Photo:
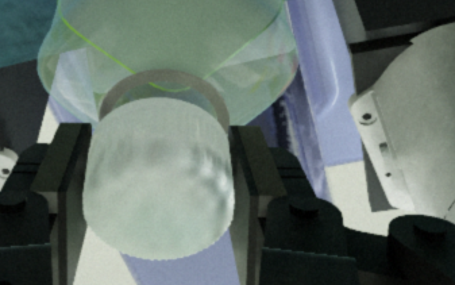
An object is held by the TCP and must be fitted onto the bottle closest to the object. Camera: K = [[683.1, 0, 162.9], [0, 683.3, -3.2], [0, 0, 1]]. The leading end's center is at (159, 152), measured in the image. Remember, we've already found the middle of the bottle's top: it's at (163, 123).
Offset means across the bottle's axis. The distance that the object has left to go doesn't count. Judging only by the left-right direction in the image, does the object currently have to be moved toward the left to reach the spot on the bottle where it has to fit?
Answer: No

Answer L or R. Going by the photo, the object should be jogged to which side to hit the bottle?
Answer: R

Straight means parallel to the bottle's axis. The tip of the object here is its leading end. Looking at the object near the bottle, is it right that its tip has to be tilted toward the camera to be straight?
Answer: Yes

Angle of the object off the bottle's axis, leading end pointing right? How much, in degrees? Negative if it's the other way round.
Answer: -1

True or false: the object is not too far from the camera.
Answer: True

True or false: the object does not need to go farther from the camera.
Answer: False
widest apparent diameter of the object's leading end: 140 px
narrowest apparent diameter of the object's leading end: 105 px
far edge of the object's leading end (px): (157, 202)
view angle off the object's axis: 43 deg
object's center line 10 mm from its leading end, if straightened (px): (157, 186)
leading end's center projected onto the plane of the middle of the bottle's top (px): (161, 117)
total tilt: 3 deg
